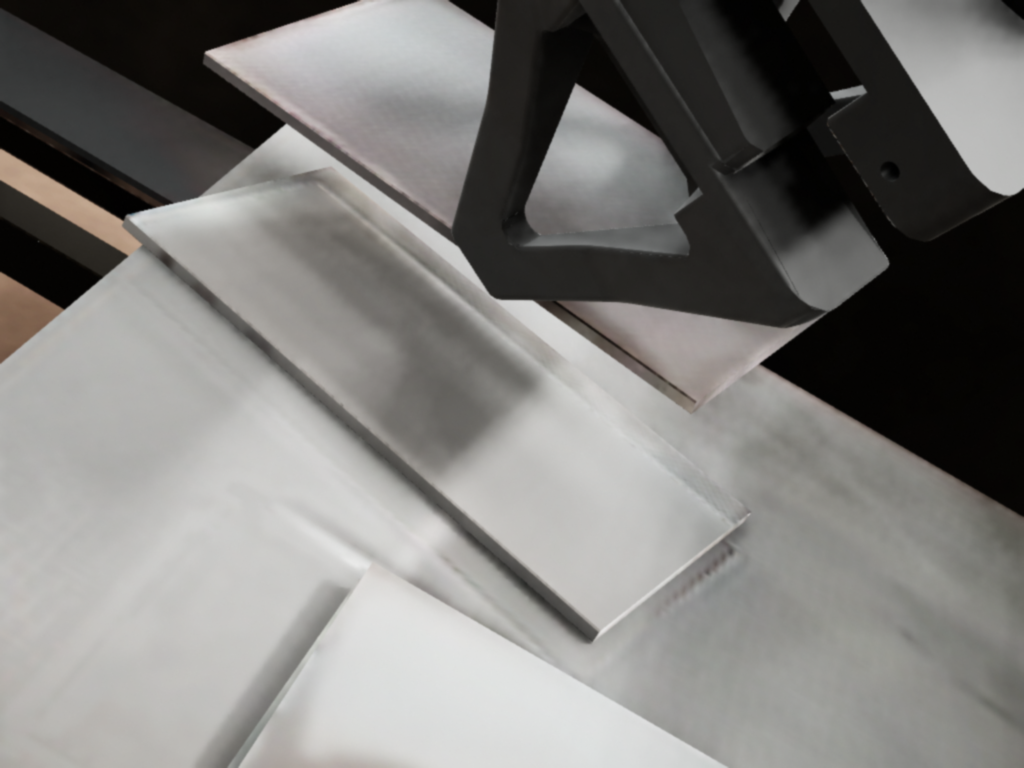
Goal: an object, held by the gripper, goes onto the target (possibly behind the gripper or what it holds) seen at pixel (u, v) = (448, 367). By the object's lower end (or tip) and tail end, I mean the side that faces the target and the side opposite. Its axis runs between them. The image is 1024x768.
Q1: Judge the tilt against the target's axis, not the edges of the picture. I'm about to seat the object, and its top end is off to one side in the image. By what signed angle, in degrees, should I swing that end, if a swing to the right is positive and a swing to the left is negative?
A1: 9.0°
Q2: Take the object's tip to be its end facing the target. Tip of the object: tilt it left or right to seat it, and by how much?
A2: Left by 9.0°
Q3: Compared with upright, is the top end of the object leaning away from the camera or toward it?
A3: toward
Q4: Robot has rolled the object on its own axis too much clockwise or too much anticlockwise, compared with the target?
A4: clockwise
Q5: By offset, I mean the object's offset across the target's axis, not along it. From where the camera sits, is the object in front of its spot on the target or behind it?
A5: behind
